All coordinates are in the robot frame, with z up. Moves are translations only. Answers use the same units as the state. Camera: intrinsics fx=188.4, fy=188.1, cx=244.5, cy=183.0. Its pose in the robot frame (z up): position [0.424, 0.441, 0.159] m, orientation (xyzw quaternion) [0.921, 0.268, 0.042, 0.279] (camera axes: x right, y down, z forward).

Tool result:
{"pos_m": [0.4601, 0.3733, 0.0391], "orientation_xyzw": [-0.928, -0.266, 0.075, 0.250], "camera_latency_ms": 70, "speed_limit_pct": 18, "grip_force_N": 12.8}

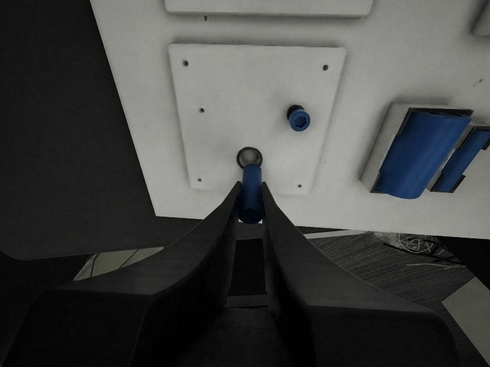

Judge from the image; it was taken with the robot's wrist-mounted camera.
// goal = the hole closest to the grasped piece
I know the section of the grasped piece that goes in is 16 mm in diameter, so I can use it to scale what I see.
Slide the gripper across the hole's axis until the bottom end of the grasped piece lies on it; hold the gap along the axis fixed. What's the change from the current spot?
[-0.0071, 0.0064, 0.0000]

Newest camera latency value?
70 ms
